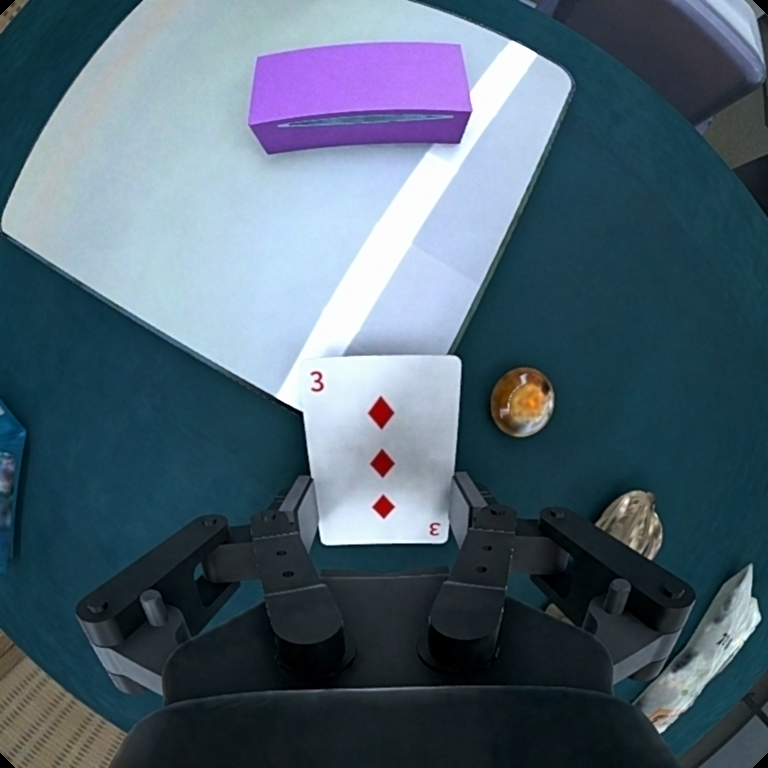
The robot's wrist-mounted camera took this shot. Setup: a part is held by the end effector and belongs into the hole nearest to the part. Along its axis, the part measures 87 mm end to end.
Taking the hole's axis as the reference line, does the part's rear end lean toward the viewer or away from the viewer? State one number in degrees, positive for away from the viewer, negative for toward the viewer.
+14

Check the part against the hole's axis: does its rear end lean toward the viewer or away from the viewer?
Away
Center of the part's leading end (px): (379, 356)

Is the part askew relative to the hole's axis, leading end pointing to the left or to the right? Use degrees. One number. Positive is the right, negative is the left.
+1
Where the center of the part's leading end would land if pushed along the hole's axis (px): (370, 121)
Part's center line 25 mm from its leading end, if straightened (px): (382, 427)
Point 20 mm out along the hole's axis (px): (366, 161)

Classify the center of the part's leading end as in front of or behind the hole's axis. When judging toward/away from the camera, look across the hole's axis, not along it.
Behind
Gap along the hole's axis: 92.4 mm
